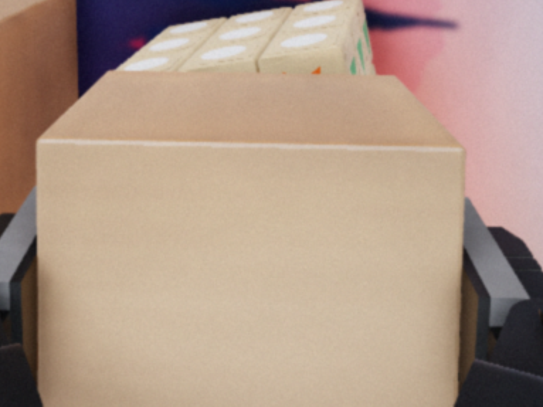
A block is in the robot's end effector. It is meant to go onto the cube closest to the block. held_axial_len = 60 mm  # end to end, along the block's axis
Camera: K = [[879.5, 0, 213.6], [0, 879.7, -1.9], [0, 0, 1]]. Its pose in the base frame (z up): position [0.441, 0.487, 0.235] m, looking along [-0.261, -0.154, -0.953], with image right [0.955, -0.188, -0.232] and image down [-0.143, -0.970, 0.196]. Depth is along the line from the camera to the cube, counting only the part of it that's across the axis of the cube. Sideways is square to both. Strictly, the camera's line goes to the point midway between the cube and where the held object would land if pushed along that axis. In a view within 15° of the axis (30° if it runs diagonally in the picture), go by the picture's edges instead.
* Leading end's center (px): (248, 214)
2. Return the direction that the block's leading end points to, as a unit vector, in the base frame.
[-0.21, -0.09, -0.97]
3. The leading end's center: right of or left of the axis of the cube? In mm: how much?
Right, 4.3 mm
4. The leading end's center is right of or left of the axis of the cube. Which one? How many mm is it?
Right, 4.3 mm
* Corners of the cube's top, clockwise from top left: (94, 83), (341, 45), (390, 292), (149, 311)
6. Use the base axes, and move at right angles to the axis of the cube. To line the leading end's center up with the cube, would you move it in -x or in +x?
-x
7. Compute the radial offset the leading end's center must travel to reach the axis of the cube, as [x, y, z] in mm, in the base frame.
[-3.9, 1.9, 0.0]
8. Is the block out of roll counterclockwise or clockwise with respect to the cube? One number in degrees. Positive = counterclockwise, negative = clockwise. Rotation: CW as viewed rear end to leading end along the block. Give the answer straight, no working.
-12
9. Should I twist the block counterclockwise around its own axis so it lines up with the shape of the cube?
Yes
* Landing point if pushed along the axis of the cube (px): (258, 193)
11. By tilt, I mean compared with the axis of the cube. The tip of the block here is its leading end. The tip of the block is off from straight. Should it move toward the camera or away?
toward
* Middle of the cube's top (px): (239, 186)
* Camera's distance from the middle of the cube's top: 19.9 cm
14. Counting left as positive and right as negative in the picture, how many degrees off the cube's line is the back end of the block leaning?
-7°
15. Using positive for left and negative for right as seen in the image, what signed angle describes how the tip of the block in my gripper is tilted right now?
7°
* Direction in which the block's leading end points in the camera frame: [0.05, -0.08, 1.00]
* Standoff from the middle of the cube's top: 10.8 mm
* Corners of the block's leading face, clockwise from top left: (106, 69), (397, 74), (389, 357), (106, 348)
